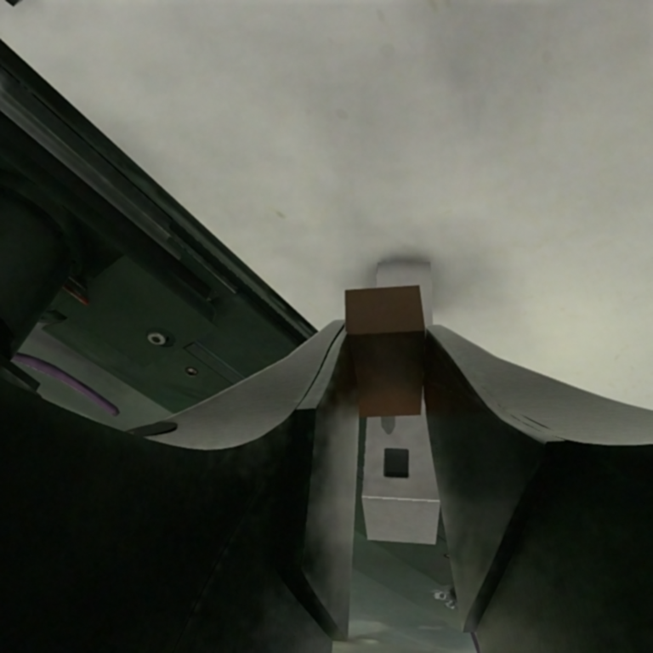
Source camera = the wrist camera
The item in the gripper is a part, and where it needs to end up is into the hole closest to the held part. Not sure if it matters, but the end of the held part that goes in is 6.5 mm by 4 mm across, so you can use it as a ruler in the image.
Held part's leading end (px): [388, 429]
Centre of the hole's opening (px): [396, 462]
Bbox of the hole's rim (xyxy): [383, 447, 408, 478]
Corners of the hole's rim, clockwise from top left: [384, 447], [408, 448], [408, 478], [383, 477]
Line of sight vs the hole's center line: 28°
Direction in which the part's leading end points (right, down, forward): [0.11, 0.64, 0.76]
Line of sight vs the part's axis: 28°
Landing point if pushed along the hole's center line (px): [390, 478]
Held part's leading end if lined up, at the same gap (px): [394, 412]
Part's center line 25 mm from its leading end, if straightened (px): [386, 377]
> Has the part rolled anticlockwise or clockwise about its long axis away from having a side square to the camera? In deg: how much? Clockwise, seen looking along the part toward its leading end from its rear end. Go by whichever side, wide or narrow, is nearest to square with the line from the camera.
1° anticlockwise
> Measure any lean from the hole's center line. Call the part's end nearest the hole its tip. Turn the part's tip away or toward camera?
toward
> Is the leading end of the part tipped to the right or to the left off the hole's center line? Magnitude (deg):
0°
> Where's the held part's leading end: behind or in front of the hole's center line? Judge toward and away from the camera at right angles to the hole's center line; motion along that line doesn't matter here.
In front
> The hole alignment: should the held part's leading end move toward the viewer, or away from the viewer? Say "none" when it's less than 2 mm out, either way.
Away
